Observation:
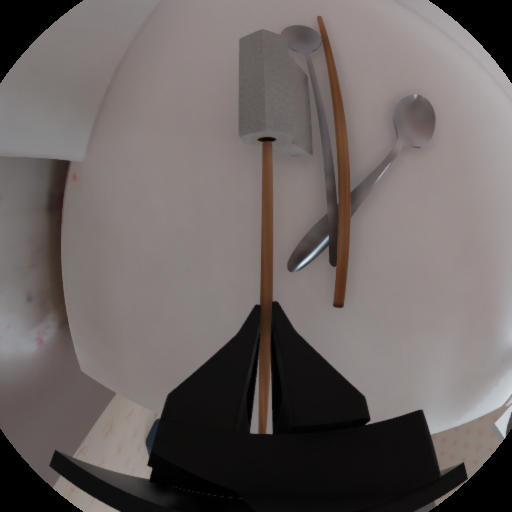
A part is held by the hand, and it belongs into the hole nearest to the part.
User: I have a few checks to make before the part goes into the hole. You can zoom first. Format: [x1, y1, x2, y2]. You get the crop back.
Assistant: [240, 110, 340, 210]
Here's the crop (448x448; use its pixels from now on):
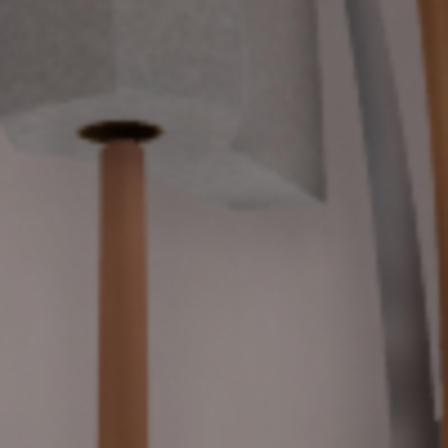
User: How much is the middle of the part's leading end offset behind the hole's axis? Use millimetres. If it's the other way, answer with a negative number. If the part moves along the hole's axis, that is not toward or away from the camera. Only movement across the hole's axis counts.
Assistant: -1.6
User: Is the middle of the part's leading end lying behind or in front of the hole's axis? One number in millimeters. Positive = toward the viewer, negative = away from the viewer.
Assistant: 1.6
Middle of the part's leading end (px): (122,143)
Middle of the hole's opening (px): (120,132)
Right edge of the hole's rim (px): (160,132)
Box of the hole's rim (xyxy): [81, 121, 159, 143]
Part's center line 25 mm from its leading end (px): (123,376)
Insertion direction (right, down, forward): [-0.01, -0.97, -0.25]
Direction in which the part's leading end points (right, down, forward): [0.00, -0.96, -0.29]
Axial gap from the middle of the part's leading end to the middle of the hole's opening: 1.7 mm
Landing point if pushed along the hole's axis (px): (122,128)
